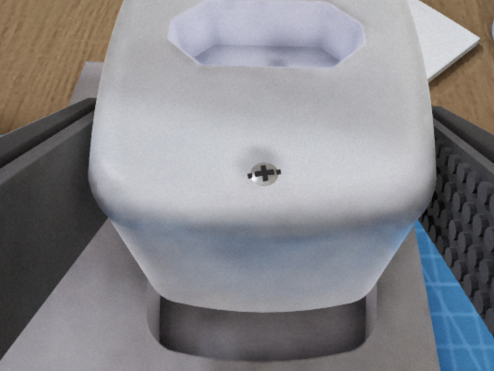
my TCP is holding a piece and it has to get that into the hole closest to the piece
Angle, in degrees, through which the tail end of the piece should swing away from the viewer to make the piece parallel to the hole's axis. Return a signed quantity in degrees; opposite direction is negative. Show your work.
Leading end at [266, 166]
30 mm back along its center line: [266, 91]
If it were straight, that would be at [265, 85]
The difference has a component of 5.8 px toward the viewer
At about 3.15 px/mm, that's 5.8 / 3.15 = 1.8 mm
Its tail end leans asin(1.8 / 30) = 3° that way, so its leading end points away from the viewer
Answer: 3
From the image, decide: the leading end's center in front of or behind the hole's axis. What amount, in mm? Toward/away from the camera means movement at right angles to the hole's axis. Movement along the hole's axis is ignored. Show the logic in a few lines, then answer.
Leading end at [266, 166], hole at [264, 212]
Gap along the axis ≈ 15.0 mm
Pushed straight in, it lands at [266, 196]
Its miss has a component of 15.8 px away from the viewer
Scale that way ≈ 2.91 px/mm
Offset = 15.8 / 2.91 = 5.4 mm
Answer: behind, 5.4 mm
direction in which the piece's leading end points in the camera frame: [-0.04, 0.58, 0.82]
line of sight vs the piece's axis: 33°
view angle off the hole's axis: 31°
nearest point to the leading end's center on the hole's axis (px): [264, 182]
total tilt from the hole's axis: 4°
